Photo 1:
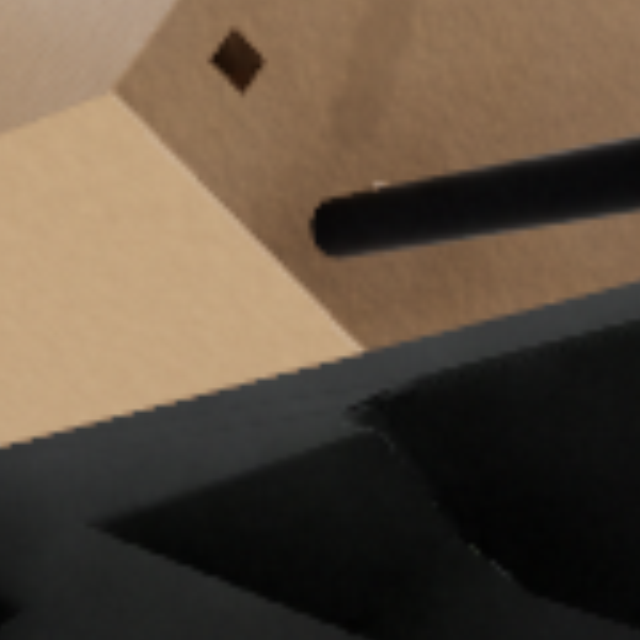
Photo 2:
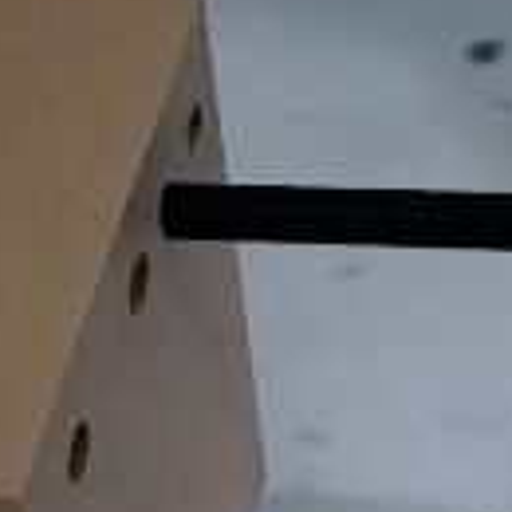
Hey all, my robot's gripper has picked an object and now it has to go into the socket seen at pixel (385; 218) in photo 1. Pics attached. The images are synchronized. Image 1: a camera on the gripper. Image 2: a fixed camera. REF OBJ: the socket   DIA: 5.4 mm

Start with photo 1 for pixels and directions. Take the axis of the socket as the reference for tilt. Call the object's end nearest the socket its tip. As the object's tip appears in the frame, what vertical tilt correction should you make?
Tip tilted down

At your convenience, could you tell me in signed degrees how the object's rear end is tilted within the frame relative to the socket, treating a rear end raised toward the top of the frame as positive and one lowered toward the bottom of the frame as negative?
-3°

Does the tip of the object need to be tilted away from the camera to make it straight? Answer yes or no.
no

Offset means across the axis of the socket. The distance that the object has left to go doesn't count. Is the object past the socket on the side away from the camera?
No

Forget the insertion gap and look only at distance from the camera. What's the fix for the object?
Move it away from the camera.

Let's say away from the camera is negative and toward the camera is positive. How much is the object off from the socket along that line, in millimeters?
+6.8 mm
